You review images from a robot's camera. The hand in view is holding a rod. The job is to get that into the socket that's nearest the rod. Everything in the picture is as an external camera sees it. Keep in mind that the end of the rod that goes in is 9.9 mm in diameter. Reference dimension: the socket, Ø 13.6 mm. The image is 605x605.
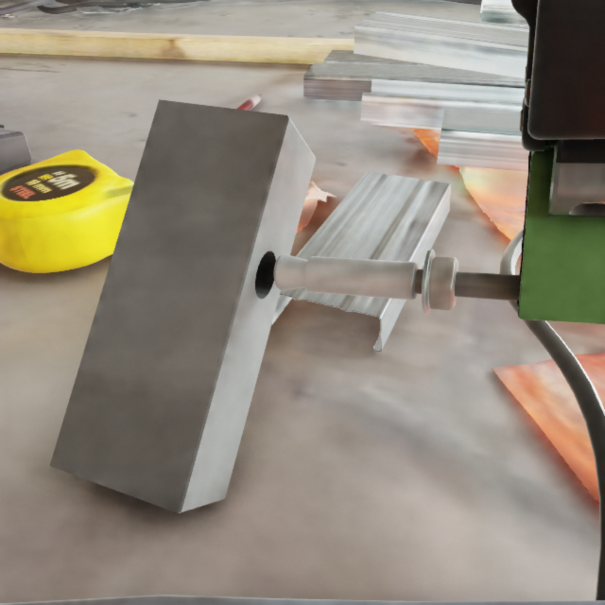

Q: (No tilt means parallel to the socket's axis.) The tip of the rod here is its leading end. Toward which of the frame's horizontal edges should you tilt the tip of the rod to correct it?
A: Toward the top edge

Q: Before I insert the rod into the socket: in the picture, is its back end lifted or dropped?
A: Lifted

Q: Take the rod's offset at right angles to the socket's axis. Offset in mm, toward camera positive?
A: 3 mm

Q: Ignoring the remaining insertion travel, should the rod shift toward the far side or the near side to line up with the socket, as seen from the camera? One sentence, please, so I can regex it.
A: It should shift toward the far side.

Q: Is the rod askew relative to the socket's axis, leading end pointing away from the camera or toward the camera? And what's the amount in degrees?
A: 0°
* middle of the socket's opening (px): (266, 275)
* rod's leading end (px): (276, 271)
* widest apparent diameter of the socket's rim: 49 px
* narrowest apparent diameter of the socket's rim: 19 px
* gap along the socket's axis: 4 mm
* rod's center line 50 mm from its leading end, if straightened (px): (461, 311)
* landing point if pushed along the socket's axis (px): (263, 269)
